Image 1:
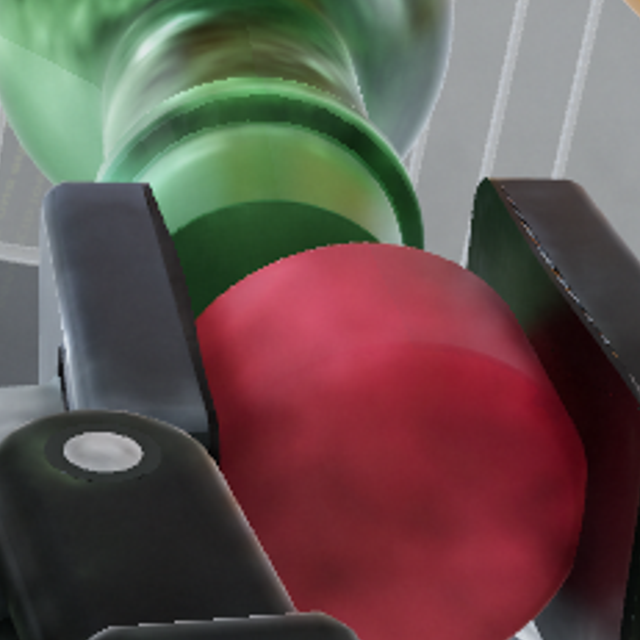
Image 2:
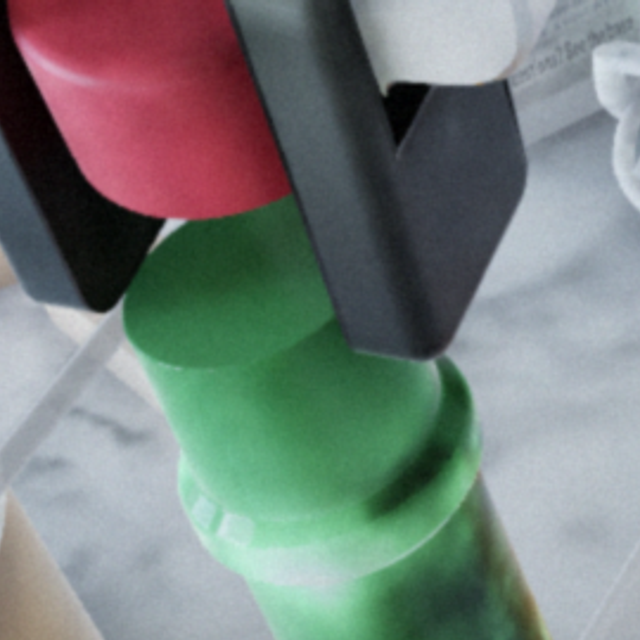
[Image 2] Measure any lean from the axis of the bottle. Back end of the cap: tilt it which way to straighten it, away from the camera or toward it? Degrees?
Away from the camera, 10°
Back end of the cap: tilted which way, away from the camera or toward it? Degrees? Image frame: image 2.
Toward the camera, 10°
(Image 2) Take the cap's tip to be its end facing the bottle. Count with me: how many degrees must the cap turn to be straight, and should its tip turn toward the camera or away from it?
10 degrees, toward the camera.
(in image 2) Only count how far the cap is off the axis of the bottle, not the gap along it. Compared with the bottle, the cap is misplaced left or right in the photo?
Right
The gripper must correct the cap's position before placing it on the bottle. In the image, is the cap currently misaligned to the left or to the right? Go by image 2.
To the right
